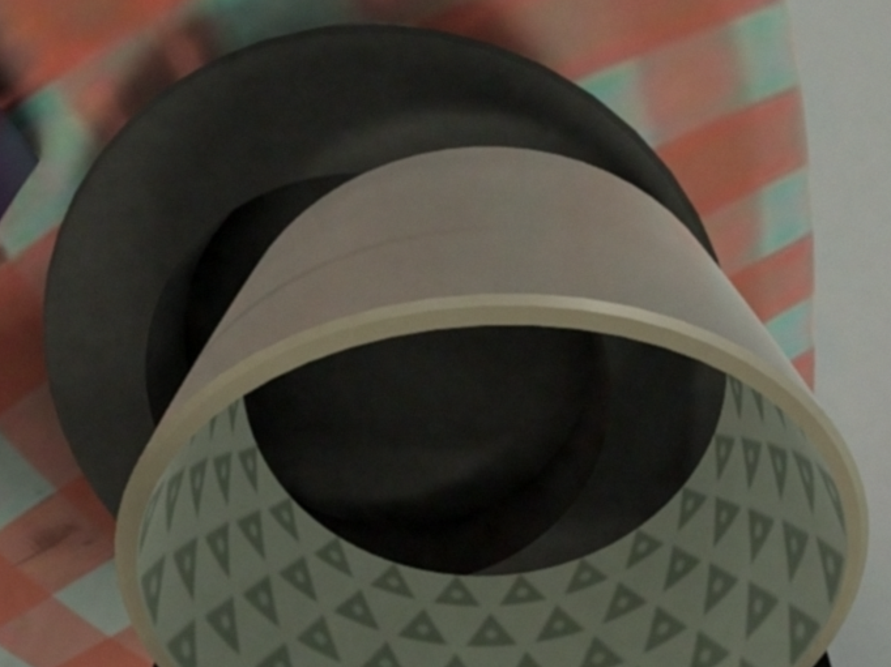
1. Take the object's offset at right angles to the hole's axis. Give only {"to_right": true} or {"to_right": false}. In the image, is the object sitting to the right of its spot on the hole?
{"to_right": true}
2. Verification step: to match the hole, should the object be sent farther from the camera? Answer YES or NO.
YES
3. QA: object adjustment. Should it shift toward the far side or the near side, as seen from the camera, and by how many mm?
Far side, 10.3 mm
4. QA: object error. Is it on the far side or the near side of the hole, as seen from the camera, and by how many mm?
Near side, 10.3 mm
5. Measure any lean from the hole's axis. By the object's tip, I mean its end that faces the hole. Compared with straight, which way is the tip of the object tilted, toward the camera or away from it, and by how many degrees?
Toward the camera, 4°
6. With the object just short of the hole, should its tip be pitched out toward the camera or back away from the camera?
Back away from the camera
